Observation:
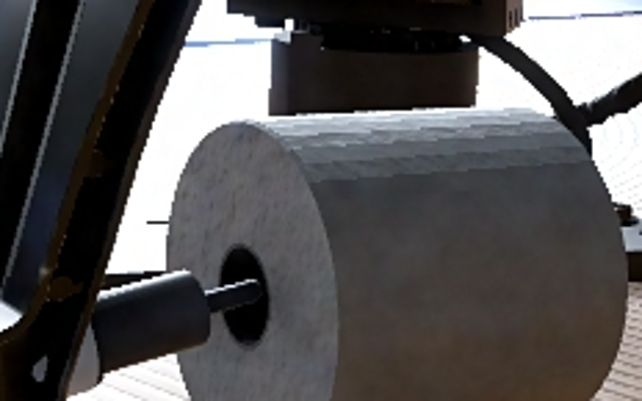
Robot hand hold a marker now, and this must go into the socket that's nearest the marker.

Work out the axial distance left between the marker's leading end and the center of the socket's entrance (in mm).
0.6 mm
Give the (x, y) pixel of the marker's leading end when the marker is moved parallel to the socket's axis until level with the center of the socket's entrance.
(264, 288)
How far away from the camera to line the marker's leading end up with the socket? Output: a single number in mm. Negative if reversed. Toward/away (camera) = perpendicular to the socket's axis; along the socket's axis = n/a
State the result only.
+5.7
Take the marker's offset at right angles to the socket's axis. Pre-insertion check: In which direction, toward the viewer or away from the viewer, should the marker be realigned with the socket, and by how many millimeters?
Away from the viewer, 5.7 mm
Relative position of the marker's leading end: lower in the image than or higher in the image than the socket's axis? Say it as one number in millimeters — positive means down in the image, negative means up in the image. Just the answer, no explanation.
-0.7
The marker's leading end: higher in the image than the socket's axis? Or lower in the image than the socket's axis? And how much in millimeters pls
higher, 0.7 mm
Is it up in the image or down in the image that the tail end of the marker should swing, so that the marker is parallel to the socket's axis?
up
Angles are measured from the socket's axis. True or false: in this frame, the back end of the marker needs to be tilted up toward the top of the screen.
True
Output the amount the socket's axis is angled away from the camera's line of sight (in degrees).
61°
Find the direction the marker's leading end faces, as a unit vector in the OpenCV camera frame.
[0.84, -0.19, 0.50]
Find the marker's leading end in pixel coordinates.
(261, 288)
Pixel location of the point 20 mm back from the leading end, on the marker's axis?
(112, 330)
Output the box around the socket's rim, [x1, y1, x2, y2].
[219, 247, 268, 345]
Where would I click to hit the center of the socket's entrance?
(243, 296)
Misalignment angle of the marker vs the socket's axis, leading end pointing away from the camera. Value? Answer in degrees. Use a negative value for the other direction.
-3
